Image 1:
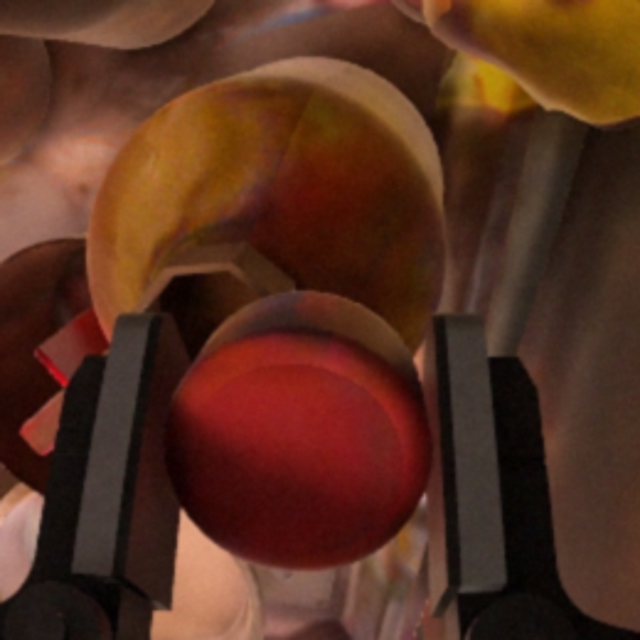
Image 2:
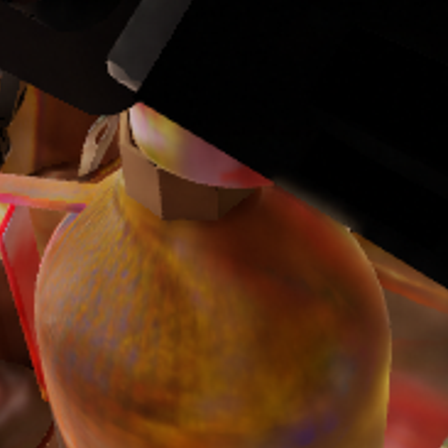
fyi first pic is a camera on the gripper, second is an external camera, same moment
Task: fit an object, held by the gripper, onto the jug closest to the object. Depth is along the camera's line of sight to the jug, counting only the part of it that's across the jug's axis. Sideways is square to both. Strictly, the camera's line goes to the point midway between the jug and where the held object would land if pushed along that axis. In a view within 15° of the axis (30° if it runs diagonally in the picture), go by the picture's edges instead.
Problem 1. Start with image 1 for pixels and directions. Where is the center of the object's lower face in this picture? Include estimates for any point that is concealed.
(306, 402)
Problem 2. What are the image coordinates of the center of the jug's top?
(208, 344)
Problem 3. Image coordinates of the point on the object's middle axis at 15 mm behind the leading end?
(299, 443)
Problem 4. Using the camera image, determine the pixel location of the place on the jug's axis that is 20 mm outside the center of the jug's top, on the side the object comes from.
(181, 390)
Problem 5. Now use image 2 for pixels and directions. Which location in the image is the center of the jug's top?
(183, 123)
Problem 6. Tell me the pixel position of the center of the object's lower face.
(229, 124)
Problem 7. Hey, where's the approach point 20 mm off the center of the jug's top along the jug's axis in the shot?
(179, 48)
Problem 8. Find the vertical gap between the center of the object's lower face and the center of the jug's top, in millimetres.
13.0 mm
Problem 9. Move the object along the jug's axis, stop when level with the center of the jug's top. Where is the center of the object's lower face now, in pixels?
(229, 174)
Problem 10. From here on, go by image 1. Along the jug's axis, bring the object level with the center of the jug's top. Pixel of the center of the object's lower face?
(312, 371)
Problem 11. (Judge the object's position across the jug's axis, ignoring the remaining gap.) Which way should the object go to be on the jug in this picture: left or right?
left
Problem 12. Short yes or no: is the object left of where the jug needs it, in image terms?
No
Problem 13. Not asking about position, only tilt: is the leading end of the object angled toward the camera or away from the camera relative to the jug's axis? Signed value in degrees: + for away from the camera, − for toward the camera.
2
